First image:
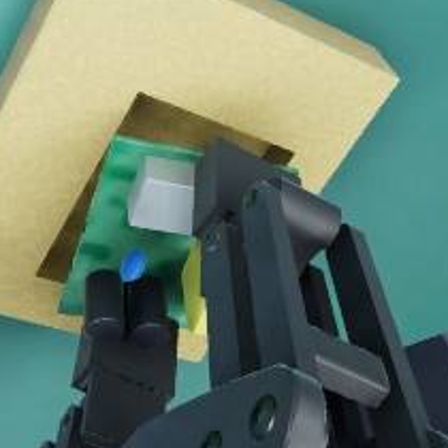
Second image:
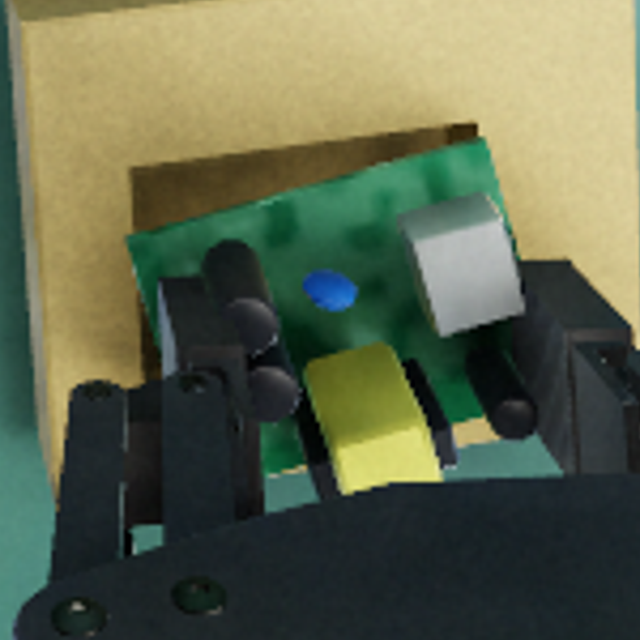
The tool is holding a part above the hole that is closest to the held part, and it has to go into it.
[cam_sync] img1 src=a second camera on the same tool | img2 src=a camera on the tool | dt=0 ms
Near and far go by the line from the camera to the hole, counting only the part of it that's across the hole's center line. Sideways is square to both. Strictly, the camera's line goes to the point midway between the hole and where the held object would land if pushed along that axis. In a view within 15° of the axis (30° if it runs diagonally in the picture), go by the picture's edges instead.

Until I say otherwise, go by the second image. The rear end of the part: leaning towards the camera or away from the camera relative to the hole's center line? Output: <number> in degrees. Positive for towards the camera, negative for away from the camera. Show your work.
If it were straight, the part would be seen about 38° from end-on
It's seen about 34° from end-on
Its rear end leans 38 - 34 = 4° towards the camera, so its leading end points away from the camera
=> 4

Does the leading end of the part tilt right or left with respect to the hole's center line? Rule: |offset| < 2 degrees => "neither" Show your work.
Leading end at x=340, y=313
10 mm back along its center line: x=360, y=361
If it were straight, that would be at x=370, y=362
The difference has a component of 8.0 px left
At about 8.15 px/mm, that's 8.0 / 8.15 = 1.0 mm
Its rear end leans asin(1.0 / 10) = 6° that way, so its leading end points right
=> Right

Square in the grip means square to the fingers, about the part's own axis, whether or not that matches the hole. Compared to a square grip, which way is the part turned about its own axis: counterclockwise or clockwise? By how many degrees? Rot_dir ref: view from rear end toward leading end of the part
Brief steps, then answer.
Across its leading end, its midline runs from x=162, y=362 to x=519, y=263
Square in the fingers, that would run from x=155, y=322 to x=526, y=304
So it's rolled about 13° counterclockwise
=> 13 degrees counterclockwise

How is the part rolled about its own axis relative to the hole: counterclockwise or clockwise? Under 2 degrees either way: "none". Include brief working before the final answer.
Across its leading end, its midline runs from x=162, y=362 to x=519, y=263
Matched to the hole, that would run from x=155, y=325 to x=525, y=300
So it's rolled about 12° counterclockwise
=> Counterclockwise

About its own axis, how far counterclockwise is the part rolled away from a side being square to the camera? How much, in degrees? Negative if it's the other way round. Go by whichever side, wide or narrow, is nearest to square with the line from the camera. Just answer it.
-6

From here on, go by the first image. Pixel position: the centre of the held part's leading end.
x=171, y=242

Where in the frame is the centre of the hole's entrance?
x=163, y=214

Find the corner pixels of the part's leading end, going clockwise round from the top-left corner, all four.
x=113, y=133, x=298, y=168, x=218, y=329, x=57, y=309

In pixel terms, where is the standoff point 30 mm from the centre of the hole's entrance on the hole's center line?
x=188, y=316

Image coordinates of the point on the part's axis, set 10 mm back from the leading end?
x=175, y=279

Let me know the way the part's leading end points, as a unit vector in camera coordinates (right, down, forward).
[-0.12, -0.62, 0.78]

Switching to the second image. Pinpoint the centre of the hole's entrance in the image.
x=312, y=271

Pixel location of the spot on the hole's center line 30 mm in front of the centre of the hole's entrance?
x=401, y=420

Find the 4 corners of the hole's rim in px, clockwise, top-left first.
x=128, y=167, x=477, y=120, x=487, y=370, x=145, y=423

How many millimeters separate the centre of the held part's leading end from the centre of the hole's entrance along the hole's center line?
9.4 mm

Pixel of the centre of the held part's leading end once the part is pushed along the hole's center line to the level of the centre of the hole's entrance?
x=315, y=271

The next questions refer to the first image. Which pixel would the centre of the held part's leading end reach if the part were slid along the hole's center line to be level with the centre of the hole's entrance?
x=164, y=213
